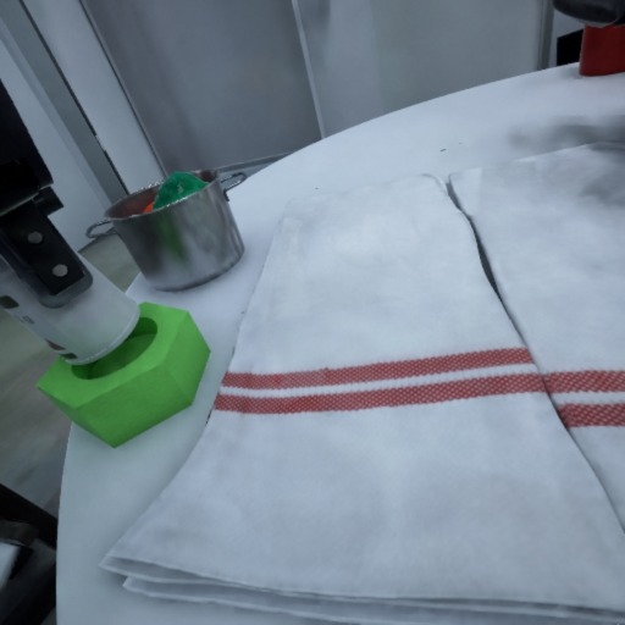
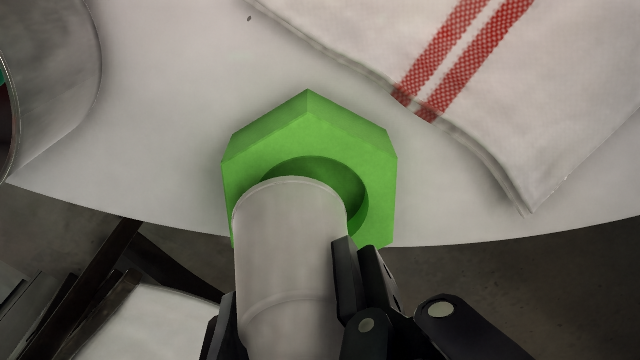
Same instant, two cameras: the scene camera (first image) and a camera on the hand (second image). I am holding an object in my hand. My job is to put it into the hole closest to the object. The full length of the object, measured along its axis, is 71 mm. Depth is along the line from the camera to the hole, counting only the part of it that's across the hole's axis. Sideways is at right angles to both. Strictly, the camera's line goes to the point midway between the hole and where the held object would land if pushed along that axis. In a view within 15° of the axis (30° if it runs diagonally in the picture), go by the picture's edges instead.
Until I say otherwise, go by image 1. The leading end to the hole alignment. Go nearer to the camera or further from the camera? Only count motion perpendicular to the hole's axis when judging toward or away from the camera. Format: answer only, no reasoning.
Nearer

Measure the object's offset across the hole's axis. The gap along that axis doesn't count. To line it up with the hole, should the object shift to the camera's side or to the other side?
the camera's side

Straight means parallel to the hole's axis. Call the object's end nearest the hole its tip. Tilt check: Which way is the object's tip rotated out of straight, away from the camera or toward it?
The tip is rotated 3° away from the camera.

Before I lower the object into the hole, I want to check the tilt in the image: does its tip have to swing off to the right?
No

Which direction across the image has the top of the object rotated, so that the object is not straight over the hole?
Left

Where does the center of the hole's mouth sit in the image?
(115, 345)

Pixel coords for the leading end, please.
(102, 330)

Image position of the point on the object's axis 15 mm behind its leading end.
(82, 311)

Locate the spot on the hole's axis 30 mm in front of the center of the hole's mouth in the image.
(80, 299)

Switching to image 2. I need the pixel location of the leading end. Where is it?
(289, 220)

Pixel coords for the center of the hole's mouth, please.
(310, 205)

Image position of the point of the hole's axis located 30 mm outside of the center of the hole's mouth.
(311, 248)

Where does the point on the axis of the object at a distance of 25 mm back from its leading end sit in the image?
(292, 264)

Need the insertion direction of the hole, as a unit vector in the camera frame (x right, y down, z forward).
[-0.02, -0.46, 0.89]

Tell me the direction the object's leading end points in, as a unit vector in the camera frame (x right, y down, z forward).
[-0.10, -0.56, 0.82]

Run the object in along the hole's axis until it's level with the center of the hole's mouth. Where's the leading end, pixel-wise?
(290, 211)

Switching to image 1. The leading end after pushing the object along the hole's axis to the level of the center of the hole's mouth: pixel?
(109, 339)

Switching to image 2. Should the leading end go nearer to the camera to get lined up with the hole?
Yes

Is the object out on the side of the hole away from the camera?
Yes
